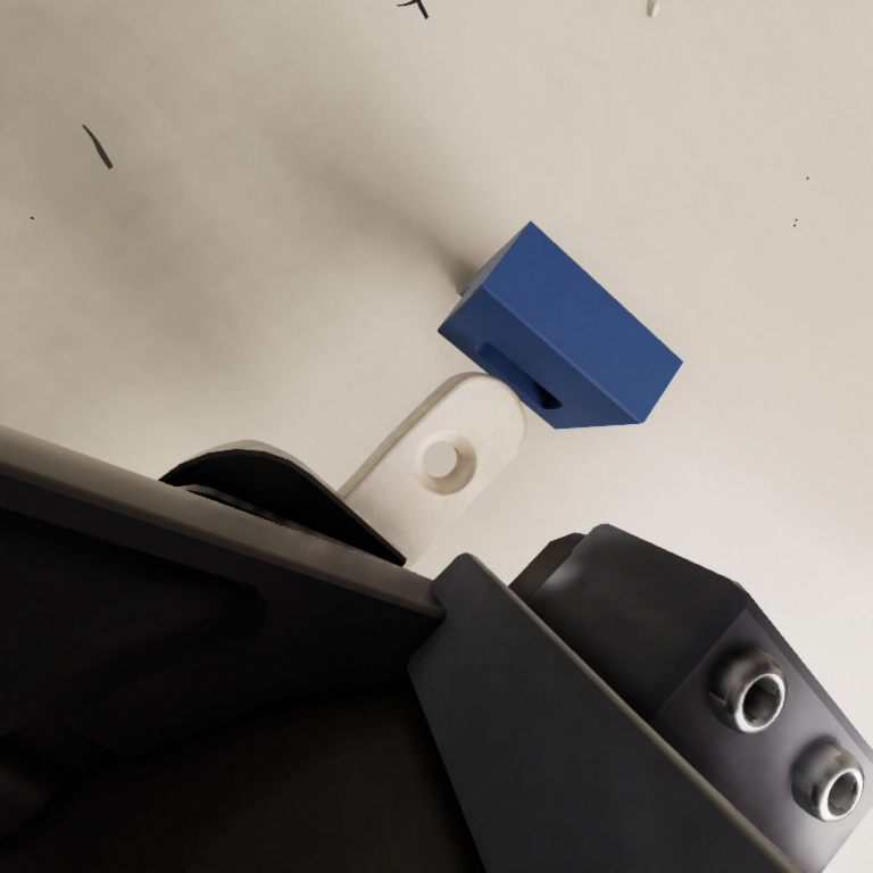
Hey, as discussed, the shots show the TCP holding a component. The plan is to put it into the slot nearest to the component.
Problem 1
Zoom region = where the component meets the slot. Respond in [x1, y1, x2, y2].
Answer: [290, 210, 640, 560]
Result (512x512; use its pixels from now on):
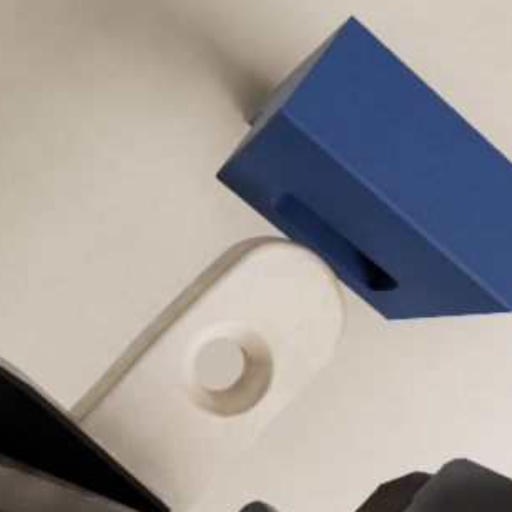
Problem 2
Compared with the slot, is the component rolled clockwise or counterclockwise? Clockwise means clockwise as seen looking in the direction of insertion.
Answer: clockwise
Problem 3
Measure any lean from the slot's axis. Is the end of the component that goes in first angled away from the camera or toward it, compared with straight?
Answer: toward
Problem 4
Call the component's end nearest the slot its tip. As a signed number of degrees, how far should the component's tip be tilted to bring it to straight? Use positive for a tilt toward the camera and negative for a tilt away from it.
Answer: -1.5°
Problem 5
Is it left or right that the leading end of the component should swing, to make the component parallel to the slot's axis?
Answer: left
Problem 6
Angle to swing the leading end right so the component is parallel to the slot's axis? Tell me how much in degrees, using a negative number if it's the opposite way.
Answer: -8.8
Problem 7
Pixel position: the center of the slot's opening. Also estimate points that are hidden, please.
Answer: (333, 244)
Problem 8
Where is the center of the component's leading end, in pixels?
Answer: (319, 262)
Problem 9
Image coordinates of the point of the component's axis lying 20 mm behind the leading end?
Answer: (234, 349)
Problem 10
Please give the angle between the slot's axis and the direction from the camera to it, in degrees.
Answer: 69.6
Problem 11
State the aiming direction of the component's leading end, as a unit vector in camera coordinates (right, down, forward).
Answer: [0.70, -0.70, 0.11]
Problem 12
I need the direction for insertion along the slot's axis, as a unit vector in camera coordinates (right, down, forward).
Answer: [0.58, -0.80, 0.15]
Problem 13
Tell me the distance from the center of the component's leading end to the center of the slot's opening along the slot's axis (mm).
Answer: 4.7
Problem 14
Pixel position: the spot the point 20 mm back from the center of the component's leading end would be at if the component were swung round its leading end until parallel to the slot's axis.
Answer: (248, 361)
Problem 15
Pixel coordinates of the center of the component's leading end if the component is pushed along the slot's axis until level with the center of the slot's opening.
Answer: (335, 240)
